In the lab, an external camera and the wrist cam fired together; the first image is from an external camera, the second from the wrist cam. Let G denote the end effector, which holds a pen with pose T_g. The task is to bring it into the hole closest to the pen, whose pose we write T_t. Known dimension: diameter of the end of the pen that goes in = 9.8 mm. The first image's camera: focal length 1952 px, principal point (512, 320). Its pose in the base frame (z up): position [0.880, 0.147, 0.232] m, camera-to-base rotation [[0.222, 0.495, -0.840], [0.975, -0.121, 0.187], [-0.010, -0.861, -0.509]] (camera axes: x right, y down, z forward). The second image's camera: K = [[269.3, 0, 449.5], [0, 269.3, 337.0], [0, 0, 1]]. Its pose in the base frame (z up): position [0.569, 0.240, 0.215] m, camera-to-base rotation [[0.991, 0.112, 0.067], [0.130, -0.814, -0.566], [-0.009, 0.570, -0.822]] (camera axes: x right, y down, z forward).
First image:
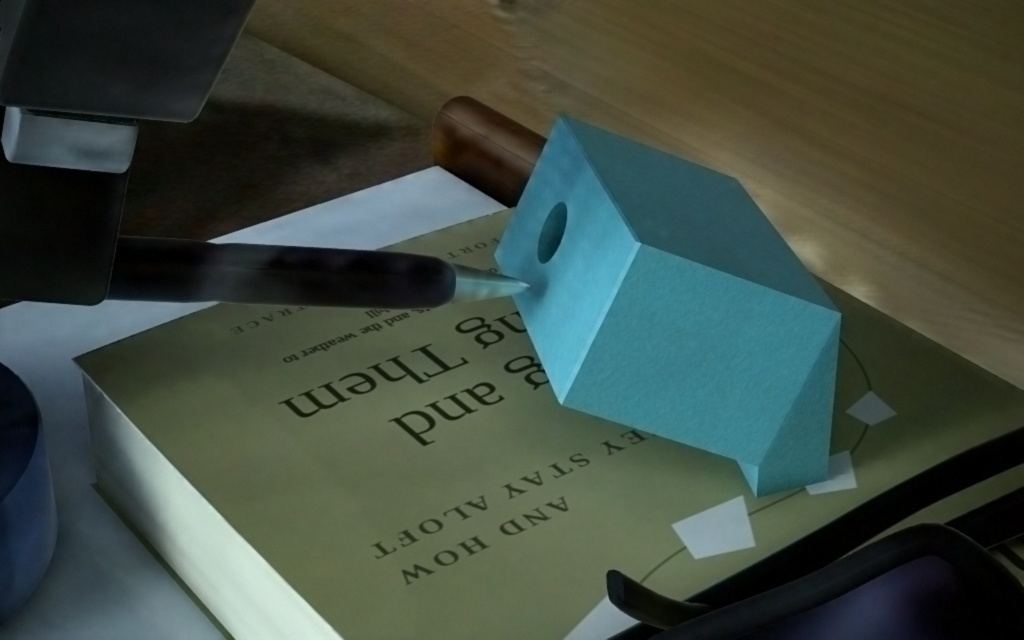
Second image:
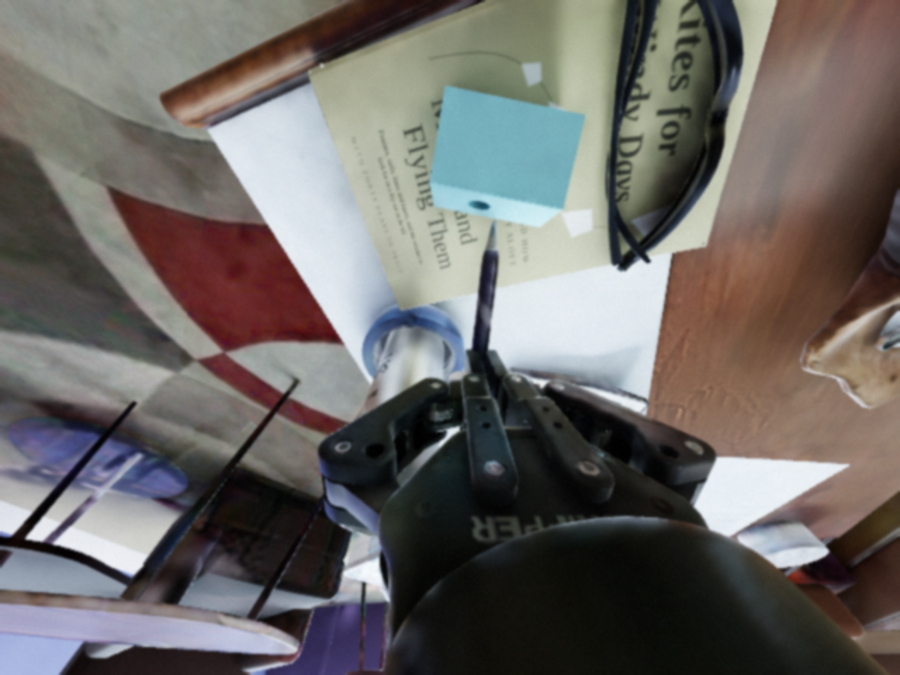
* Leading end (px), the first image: (531, 287)
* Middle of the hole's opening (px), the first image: (552, 232)
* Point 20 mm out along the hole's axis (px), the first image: (449, 197)
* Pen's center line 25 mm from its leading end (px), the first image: (392, 280)
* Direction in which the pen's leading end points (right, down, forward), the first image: [0.93, 0.04, 0.35]
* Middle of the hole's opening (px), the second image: (478, 205)
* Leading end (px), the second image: (494, 219)
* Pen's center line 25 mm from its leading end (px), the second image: (489, 268)
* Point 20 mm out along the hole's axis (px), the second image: (470, 247)
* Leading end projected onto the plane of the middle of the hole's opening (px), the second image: (496, 213)
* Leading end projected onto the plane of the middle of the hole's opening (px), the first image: (546, 292)
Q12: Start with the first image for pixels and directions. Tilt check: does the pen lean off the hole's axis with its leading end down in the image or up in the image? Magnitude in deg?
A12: 15 degrees up
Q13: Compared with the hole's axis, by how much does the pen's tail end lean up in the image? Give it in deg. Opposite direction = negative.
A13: -15
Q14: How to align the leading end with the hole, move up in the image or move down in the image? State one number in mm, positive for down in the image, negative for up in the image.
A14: -10.2
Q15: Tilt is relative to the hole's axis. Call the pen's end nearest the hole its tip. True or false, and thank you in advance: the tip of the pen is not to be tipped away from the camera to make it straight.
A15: True
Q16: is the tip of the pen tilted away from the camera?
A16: yes
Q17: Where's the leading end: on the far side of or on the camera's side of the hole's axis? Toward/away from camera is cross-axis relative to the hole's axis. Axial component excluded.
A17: Camera's side
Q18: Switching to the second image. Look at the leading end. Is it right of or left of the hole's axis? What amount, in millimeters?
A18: 9.3 mm right
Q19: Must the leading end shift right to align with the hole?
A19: No
